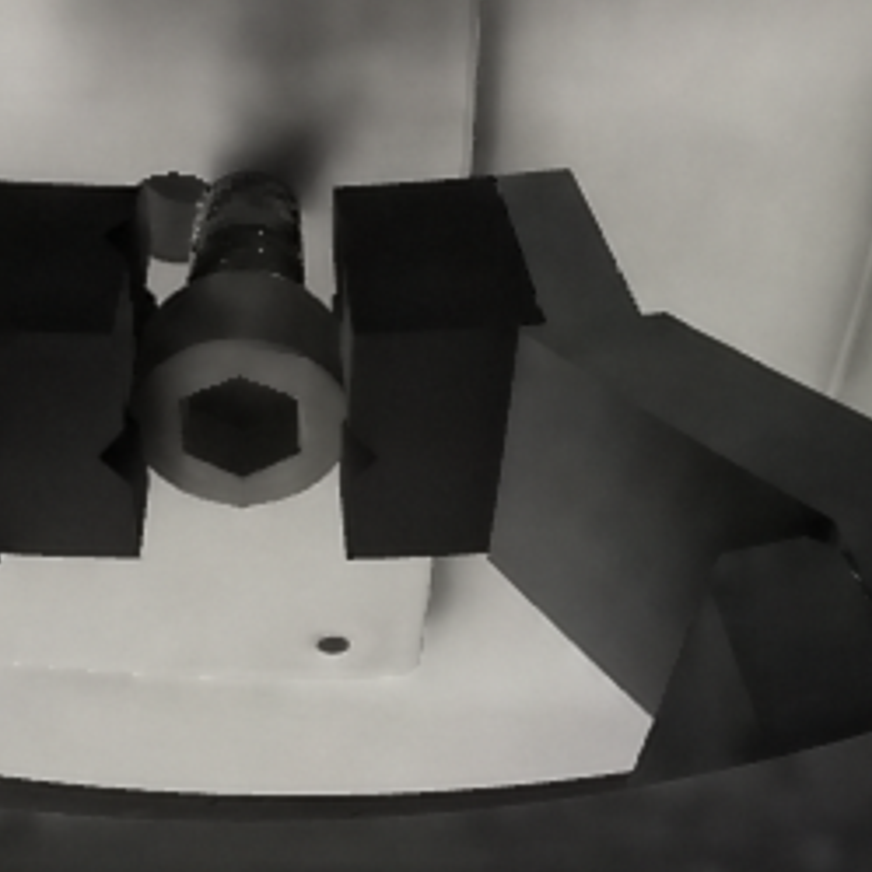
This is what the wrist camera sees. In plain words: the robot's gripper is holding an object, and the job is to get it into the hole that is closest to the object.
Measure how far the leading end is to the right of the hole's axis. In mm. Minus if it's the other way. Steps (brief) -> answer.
Leading end at [248, 213], hole at [177, 220]
Gap along the axis ≈ 0.8 mm
Pushed straight in, it lands at [248, 207]
Its miss has a component of 69.8 px to the right
Scale that way ≈ 12.56 px/mm
Offset = 69.8 / 12.56 = 5.6 mm
Answer: 5.6
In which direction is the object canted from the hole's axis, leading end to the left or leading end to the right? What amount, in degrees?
Left, 1°
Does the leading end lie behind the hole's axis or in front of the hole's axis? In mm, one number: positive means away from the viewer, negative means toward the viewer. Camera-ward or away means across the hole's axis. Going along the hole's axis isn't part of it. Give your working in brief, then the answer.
Leading end at [248, 213], hole at [177, 220]
Gap along the axis ≈ 0.8 mm
Pushed straight in, it lands at [248, 207]
Its miss has a component of 21.0 px toward the viewer
Scale that way ≈ 10.0 px/mm
Offset = 21.0 / 10.0 = 2.1 mm
Answer: -2.1
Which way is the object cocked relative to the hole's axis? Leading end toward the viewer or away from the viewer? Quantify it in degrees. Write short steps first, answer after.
If it were straight, the object would be seen about 35° from end-on
It's seen about 27° from end-on
Its tail end leans 35 - 27 = 8° toward the viewer, so its leading end points away from the viewer
Answer: Away, 8°
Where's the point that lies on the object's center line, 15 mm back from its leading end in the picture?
[245, 311]
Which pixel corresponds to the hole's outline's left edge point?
[121, 213]
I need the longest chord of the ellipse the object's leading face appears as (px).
105 px
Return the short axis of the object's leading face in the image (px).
91 px
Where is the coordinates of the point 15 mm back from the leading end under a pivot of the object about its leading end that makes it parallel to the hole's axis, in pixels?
[239, 336]
